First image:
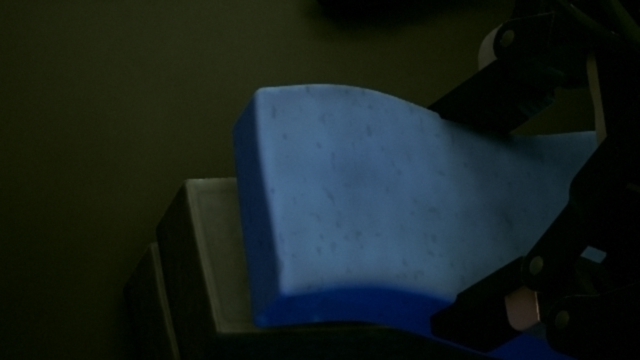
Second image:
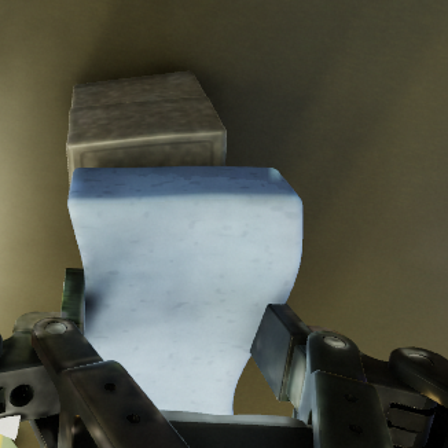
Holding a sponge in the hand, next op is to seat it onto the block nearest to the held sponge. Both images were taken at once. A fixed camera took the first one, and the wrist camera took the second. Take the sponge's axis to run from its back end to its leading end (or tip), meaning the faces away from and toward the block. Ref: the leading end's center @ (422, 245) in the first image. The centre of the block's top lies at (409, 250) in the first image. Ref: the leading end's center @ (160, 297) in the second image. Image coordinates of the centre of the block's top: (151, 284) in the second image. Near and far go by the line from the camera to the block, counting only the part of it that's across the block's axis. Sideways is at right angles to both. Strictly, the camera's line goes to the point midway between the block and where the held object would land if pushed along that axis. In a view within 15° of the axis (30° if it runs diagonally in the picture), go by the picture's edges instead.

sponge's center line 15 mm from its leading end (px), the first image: (445, 219)
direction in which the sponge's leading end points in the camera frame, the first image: [-0.38, 0.50, 0.78]
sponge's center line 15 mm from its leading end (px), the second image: (166, 328)
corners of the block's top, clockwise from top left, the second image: (62, 142), (230, 127), (212, 380), (99, 388)
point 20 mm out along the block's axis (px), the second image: (157, 325)
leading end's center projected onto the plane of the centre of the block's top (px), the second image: (158, 283)
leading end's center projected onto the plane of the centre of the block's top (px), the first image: (412, 258)
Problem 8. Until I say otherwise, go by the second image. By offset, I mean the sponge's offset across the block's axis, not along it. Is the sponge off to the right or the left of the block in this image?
The right
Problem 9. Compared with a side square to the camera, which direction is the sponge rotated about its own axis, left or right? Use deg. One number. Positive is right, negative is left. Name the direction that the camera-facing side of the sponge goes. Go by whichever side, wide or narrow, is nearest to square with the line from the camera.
15
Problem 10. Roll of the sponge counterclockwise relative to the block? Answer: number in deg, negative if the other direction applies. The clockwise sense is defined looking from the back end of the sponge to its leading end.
-9
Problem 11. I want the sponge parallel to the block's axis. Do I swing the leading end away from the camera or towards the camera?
towards
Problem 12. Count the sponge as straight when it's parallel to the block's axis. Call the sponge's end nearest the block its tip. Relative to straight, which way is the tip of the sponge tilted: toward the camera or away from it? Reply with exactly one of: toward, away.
away
